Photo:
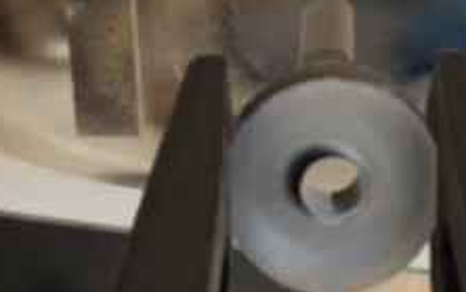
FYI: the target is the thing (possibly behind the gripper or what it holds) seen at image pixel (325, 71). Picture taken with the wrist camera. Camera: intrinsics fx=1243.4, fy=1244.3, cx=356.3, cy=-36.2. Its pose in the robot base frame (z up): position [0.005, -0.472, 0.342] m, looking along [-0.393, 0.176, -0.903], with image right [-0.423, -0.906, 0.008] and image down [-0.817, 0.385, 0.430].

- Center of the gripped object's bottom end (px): [330, 162]
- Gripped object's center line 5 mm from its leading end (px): [331, 177]
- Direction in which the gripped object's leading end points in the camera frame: [-0.06, -0.13, 0.99]
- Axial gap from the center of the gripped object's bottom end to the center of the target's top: 4.3 mm
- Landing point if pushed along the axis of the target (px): [330, 138]
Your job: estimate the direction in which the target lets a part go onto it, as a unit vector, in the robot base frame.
[0.00, 0.00, -1.00]
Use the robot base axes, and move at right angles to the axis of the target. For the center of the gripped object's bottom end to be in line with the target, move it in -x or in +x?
+x
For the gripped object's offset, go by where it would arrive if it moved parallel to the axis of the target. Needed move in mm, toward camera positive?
8.0 mm
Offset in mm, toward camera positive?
-8.0 mm
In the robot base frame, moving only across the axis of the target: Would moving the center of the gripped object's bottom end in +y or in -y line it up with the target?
-y
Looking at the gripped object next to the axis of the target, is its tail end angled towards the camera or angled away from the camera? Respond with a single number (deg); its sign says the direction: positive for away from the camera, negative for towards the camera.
-18.3
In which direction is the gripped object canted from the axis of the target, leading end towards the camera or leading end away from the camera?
Away
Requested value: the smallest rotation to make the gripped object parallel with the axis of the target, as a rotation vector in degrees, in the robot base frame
[-10, -15, 0]
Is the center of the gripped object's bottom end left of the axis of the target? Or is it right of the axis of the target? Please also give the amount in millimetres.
Right, 0.6 mm
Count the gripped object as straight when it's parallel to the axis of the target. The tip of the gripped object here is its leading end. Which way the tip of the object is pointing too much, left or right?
It points too much to the left.
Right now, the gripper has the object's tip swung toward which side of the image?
Left
